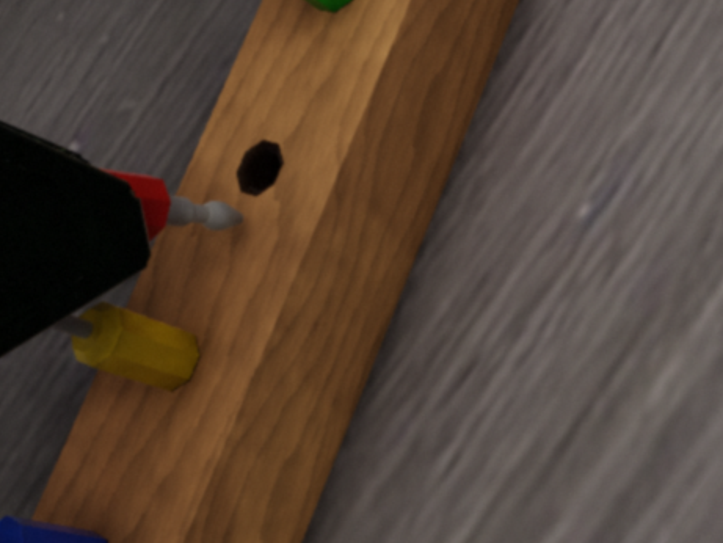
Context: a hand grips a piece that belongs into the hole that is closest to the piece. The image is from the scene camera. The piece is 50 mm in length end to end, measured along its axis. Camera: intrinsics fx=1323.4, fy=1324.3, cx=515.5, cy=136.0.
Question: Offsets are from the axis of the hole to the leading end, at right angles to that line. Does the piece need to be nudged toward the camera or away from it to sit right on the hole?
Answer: Away from it
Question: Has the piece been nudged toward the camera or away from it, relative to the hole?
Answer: Toward it
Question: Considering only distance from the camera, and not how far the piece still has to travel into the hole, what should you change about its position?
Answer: Move it farther from the camera
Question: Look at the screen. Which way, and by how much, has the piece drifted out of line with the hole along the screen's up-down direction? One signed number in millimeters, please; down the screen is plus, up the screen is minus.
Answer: +8.3 mm
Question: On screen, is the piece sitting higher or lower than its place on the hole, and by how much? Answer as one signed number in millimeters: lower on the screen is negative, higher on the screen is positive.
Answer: -8.3 mm
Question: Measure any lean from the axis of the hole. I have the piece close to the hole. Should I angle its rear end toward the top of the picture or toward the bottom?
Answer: Top
